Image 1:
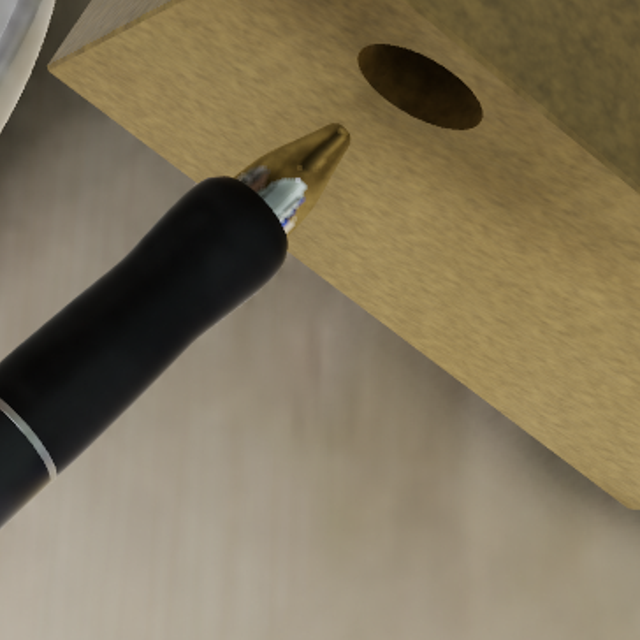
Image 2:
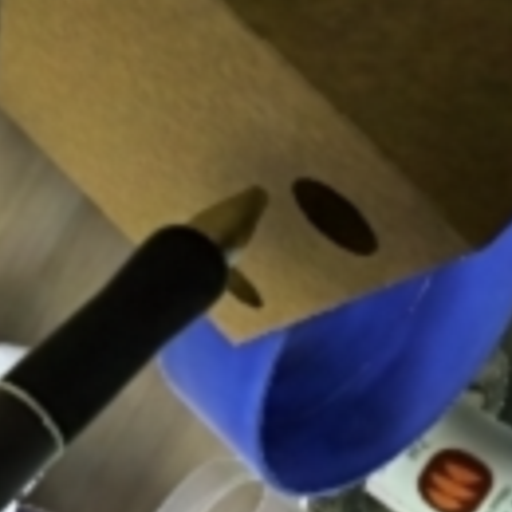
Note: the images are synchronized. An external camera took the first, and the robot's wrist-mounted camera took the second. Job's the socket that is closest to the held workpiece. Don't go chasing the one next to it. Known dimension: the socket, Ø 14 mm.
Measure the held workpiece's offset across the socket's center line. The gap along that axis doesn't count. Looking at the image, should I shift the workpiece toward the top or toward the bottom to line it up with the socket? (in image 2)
Shift it toward the bottom of the image.
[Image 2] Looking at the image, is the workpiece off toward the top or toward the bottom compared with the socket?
It's off toward the top of the image.
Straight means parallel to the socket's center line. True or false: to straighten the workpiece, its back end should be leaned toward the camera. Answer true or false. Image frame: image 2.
false
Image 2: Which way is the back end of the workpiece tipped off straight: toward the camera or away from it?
The back end is tipped toward the camera.
